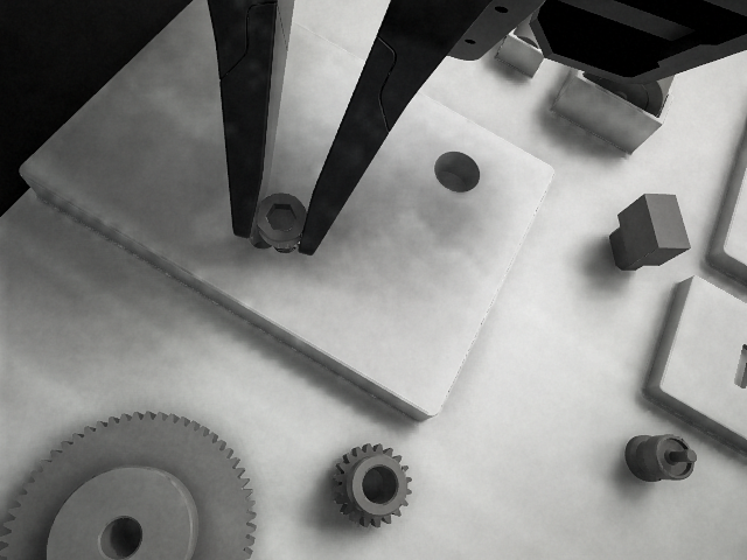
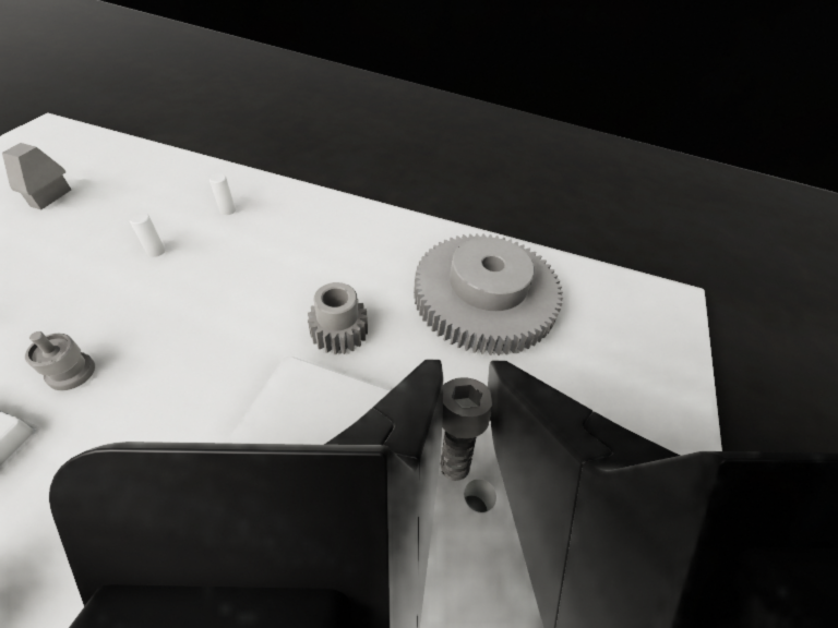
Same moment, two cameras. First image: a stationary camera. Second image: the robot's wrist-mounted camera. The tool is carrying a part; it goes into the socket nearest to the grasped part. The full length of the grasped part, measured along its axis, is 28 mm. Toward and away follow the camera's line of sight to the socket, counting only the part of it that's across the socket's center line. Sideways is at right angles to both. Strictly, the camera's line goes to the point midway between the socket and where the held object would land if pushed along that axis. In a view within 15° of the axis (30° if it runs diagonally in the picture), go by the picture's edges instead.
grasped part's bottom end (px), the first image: [285, 240]
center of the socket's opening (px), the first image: [262, 235]
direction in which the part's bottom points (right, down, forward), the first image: [-0.13, 0.13, 0.98]
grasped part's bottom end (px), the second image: [454, 467]
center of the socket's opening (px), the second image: [480, 495]
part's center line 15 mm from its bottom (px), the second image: [460, 432]
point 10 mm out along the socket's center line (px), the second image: [486, 482]
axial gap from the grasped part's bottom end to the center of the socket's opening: 9.4 mm
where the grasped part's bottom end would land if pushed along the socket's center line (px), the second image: [450, 479]
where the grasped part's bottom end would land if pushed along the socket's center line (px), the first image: [285, 252]
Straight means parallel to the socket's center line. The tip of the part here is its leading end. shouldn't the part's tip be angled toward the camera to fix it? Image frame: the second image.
no
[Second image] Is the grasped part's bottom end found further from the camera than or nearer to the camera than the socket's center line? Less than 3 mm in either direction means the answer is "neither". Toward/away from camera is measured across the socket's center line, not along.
neither
